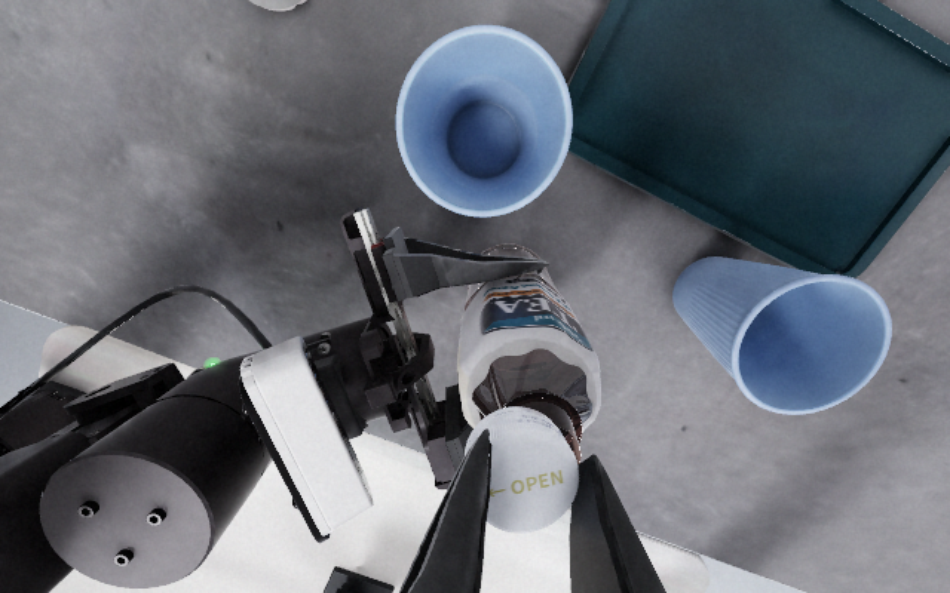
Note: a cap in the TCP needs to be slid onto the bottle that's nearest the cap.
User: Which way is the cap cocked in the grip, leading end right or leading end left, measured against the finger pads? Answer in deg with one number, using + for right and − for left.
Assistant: -1
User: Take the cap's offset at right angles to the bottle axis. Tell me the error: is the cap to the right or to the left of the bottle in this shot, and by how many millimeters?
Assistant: To the left, 8.5 millimeters
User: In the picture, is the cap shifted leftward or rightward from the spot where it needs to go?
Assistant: It's shifted leftward.
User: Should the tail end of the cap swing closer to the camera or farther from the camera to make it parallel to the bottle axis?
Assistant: farther
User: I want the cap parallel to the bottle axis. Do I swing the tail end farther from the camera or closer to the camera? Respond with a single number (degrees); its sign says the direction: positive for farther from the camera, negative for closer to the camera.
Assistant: +9
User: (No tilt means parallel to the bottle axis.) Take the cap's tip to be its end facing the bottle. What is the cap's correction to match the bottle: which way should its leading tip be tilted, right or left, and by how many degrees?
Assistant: Right, 8 degrees
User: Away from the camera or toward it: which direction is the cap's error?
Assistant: Toward the camera.
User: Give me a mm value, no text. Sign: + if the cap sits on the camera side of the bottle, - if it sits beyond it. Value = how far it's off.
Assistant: 8.3
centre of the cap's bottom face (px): [514, 454]
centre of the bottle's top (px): [542, 457]
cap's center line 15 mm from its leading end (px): [525, 483]
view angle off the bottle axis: 40 degrees
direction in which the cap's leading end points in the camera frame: [-0.09, -0.12, 0.99]
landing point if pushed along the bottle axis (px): [512, 439]
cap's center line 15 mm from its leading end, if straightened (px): [518, 492]
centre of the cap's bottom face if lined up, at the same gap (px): [546, 473]
